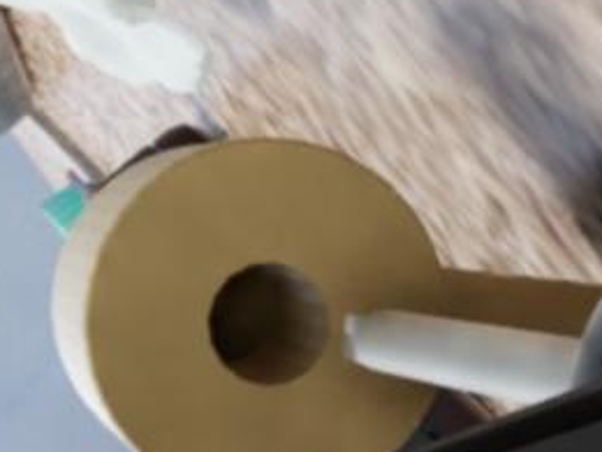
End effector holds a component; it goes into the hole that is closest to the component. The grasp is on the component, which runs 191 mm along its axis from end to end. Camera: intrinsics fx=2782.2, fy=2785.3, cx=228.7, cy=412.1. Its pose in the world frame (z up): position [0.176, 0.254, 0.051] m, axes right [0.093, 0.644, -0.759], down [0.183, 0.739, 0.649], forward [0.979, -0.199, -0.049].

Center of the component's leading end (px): [350, 334]
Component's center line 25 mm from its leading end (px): [443, 351]

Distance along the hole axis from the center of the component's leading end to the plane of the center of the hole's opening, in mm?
Hard to tell from nearly end-on: roughly 0 to 19 mm. A side view would help.
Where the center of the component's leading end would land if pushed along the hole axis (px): [346, 332]

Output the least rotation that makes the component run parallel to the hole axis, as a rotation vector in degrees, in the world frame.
[2, 4, 4]

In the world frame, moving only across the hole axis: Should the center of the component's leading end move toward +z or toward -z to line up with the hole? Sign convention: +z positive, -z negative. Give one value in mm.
5

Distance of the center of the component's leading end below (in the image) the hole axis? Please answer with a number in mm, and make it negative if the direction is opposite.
1

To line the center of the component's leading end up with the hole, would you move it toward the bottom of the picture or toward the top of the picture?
Up

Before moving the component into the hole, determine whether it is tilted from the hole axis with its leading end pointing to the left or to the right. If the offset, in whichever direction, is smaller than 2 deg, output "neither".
Left

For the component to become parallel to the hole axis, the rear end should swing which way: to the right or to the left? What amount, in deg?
6.2 deg left
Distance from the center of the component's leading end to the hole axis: 7 mm
